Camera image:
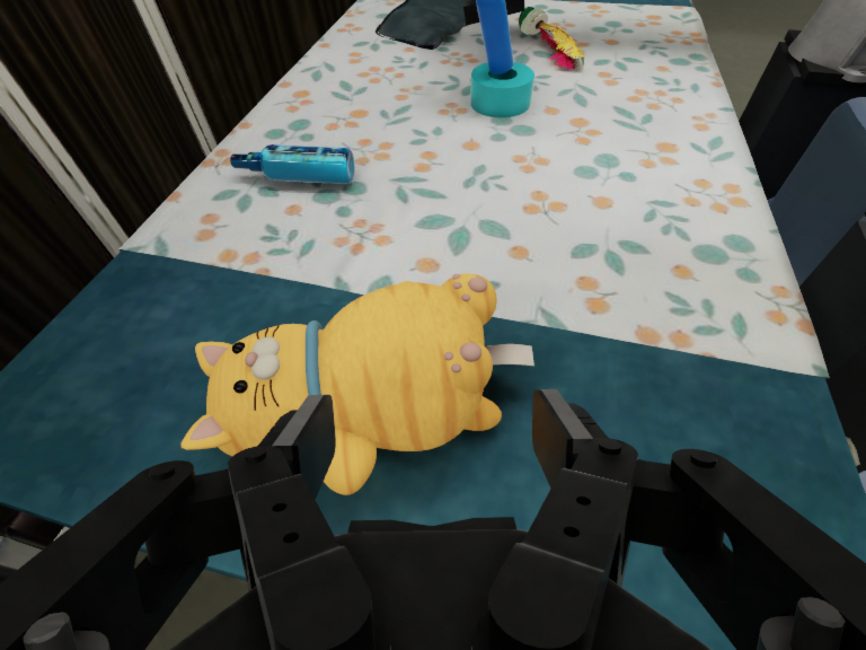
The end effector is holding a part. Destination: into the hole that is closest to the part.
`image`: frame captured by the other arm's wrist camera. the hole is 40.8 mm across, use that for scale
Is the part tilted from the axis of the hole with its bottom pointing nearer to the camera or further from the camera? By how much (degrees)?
10° further
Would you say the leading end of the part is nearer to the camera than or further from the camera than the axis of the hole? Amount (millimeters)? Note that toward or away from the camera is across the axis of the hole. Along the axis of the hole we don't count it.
Can't tell exactly from this view: somewhere between 7.0 mm nearer and 9.0 mm further. I'd look again from closer, or from another side.
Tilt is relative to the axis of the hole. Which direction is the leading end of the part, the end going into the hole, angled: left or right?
right
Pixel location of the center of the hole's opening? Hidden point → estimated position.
x=502, y=73
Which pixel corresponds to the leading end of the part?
x=501, y=67
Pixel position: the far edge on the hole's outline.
x=503, y=67
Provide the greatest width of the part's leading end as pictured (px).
24
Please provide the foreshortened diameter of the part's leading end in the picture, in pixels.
13
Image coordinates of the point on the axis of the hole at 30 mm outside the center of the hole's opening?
x=504, y=50
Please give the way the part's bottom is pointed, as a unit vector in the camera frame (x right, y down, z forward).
[0.28, 0.49, 0.82]
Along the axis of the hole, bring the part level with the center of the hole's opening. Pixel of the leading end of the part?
x=501, y=72
